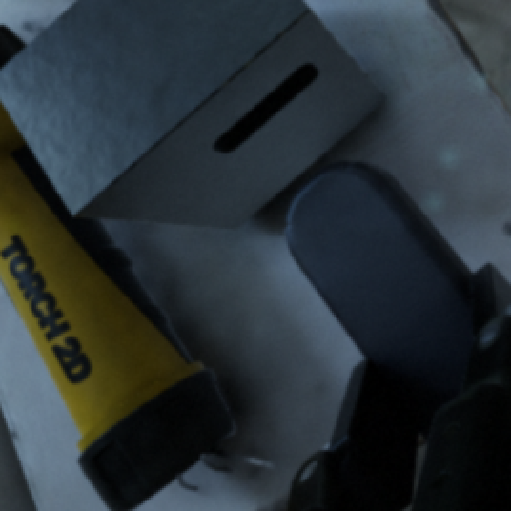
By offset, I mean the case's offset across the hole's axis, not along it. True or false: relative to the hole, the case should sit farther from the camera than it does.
False

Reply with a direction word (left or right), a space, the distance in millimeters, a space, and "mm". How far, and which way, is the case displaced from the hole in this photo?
left 2.0 mm

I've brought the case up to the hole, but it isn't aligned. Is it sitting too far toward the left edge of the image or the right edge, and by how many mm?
The left edge, 2.0 mm

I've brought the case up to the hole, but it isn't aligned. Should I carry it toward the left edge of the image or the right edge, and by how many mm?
The right edge, 2.0 mm
